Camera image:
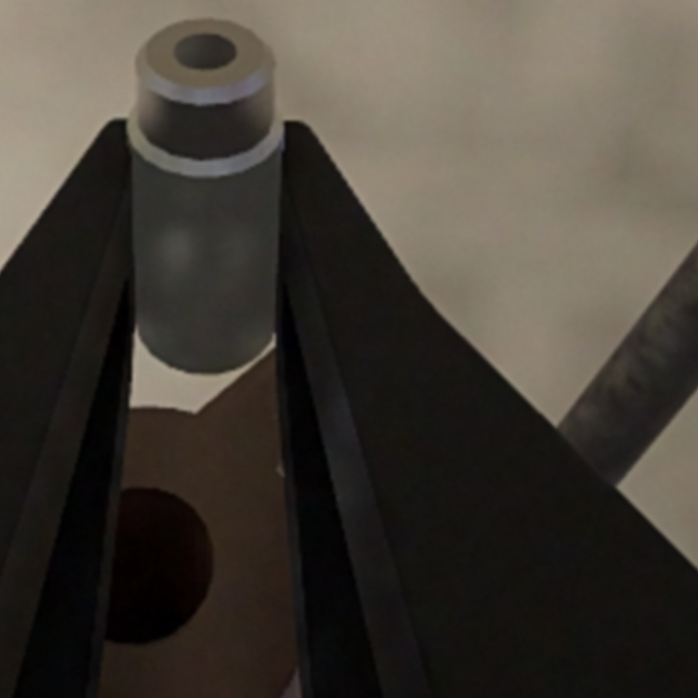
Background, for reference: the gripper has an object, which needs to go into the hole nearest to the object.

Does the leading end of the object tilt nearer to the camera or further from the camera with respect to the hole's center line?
Further
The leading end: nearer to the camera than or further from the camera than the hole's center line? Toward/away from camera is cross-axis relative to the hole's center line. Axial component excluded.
Further
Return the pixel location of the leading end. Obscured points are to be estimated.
[206, 326]
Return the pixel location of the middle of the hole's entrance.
[137, 560]
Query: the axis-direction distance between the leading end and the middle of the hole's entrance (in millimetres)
28.8
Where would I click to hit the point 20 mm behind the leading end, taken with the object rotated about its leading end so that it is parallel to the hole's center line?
[204, 167]
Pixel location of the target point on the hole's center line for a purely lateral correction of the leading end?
[128, 358]
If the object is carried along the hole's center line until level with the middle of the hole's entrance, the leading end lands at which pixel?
[208, 524]
